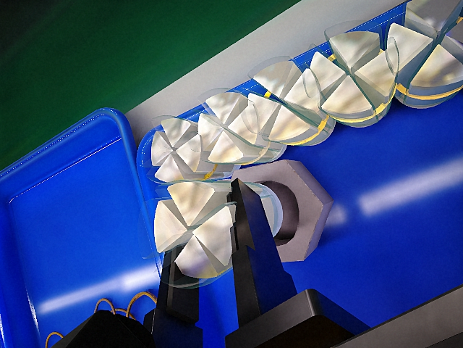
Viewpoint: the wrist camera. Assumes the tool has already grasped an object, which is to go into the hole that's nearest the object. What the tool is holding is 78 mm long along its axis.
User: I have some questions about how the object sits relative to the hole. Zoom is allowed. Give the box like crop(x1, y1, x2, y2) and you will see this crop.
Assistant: crop(140, 110, 320, 290)
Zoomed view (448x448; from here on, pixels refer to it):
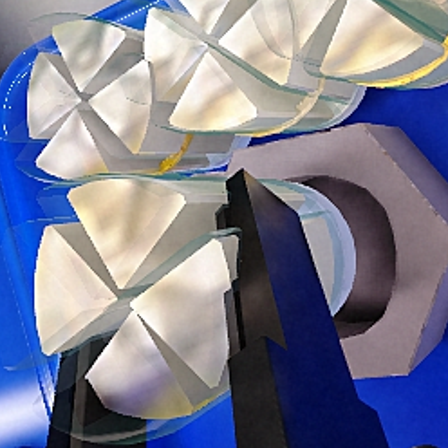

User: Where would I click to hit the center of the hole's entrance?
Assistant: (315, 257)

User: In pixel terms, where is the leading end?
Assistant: (284, 256)

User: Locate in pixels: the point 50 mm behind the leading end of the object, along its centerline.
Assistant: (182, 285)

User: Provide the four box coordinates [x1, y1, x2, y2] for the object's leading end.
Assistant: [218, 181, 357, 332]

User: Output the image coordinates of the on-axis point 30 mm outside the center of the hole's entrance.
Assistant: (268, 272)

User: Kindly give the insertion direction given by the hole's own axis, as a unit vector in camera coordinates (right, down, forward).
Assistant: [0.44, 0.00, 0.90]

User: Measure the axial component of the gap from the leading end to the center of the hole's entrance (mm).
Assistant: 14 mm

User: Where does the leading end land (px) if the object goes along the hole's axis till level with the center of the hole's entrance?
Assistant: (304, 250)

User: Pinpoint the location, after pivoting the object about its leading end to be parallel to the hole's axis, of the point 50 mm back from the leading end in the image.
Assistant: (182, 287)

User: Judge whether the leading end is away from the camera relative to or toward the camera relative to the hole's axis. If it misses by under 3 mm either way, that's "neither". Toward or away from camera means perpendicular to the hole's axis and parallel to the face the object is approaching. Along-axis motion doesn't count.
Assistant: neither

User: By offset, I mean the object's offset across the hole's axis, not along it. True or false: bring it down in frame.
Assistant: True

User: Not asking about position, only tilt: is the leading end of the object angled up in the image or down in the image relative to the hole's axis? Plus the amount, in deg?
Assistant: 0°

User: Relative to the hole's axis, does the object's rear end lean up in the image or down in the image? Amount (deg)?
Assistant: 0°
